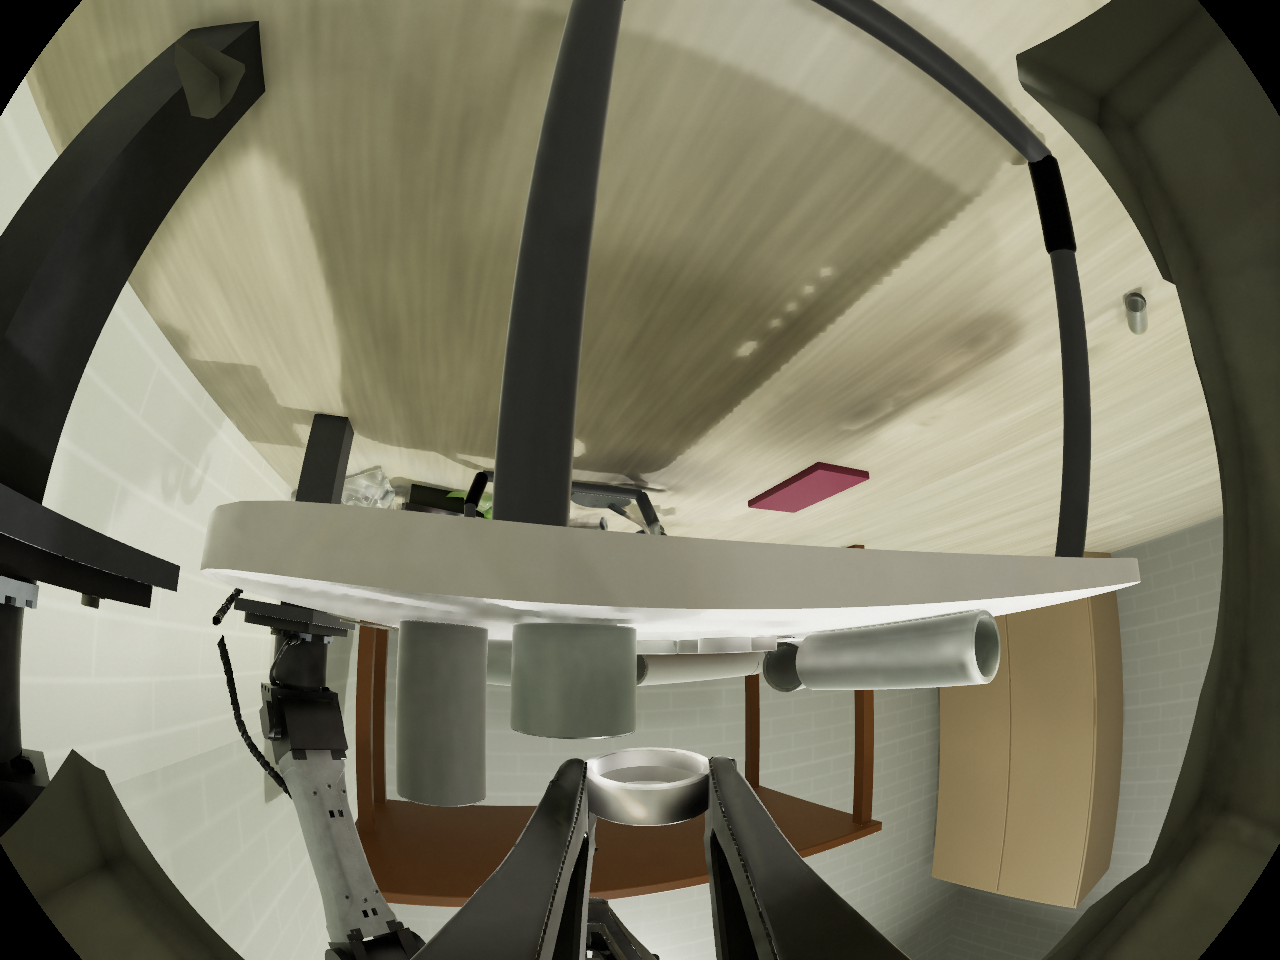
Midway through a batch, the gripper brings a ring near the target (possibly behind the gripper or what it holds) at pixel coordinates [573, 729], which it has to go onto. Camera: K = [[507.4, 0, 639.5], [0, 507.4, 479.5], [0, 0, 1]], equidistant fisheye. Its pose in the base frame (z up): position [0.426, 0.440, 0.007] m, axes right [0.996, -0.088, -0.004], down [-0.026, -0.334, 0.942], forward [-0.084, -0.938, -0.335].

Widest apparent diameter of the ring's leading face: 132 px
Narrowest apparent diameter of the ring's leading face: 41 px
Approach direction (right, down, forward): [0.00, -0.94, 0.34]
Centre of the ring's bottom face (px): (647, 765)
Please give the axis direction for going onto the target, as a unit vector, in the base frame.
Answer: [0.00, 0.00, -1.00]
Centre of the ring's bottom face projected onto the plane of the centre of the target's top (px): (648, 733)
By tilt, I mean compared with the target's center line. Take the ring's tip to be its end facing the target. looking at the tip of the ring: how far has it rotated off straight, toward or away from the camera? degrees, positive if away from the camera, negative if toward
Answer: -6°
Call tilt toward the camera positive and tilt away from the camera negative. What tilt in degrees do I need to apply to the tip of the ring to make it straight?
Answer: -6°
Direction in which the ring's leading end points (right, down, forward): [-0.01, -0.97, 0.23]
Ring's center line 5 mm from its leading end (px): (648, 787)
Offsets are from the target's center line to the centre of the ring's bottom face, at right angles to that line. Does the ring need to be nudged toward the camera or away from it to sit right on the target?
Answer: Away from it
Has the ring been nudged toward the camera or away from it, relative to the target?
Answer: Toward it
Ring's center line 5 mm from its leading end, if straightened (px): (647, 788)
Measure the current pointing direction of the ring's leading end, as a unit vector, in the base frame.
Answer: [0.00, 0.11, -0.99]
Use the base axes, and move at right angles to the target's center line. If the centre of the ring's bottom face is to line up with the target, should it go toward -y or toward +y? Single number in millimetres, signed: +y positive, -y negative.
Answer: -2.1
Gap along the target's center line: 6.8 mm
